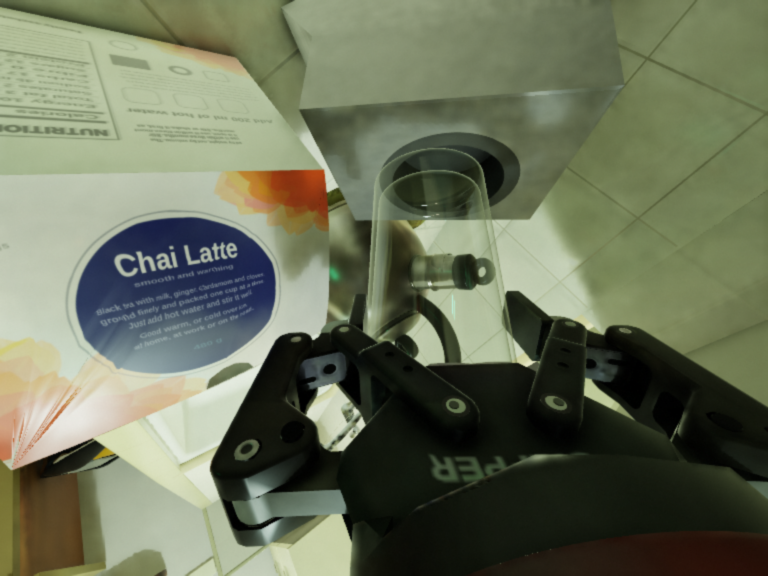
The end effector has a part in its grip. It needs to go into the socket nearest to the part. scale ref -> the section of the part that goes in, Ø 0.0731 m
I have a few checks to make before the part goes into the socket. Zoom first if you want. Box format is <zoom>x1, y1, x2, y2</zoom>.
<zoom>150, 0, 620, 470</zoom>
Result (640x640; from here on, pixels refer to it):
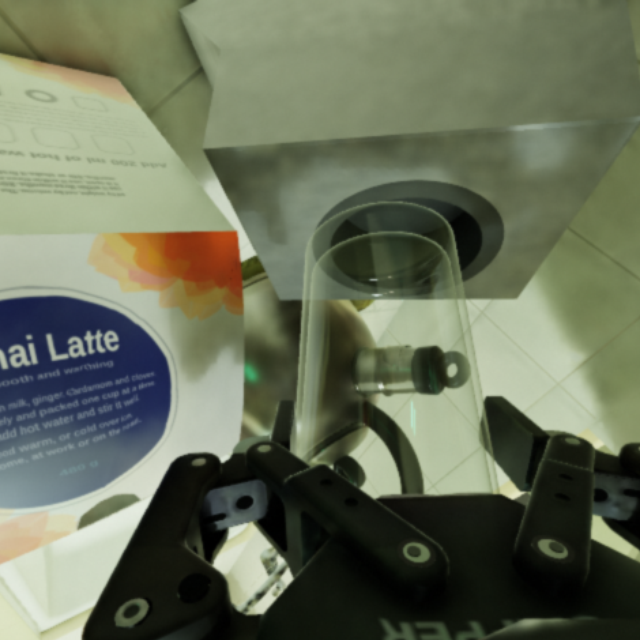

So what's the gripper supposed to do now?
Swing the part's tail end 5° left and 4° to the near side, pivoting on its leading end. Move the part 0.0127 m right and 0.0150 m to the far side. Then slide it straight in.

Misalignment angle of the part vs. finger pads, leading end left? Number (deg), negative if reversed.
0
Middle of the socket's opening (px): [403, 251]
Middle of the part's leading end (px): [377, 245]
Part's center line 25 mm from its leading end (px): [380, 294]
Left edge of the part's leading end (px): [309, 253]
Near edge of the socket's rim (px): [407, 197]
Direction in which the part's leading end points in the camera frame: [-0.02, -0.98, 0.19]
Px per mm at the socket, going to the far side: 1.2
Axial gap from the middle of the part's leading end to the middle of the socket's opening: 0.0066 m
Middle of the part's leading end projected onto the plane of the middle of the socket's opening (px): [377, 233]
